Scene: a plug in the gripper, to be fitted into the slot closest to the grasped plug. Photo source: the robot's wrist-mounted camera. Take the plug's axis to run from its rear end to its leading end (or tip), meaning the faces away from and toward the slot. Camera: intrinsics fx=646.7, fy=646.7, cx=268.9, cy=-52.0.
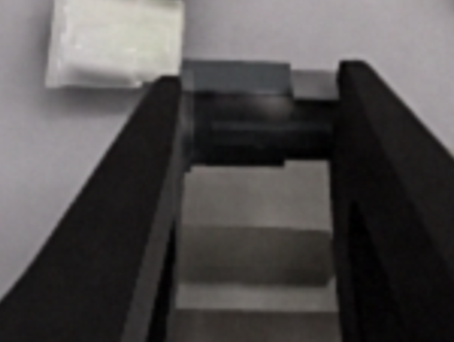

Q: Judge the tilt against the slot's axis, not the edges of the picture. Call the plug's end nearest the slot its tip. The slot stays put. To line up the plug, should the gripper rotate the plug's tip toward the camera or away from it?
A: Rotate the tip 7° toward the camera.

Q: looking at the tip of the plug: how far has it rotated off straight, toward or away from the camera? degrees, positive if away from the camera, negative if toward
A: +7°

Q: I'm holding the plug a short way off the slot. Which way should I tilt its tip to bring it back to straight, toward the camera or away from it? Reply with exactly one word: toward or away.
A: toward
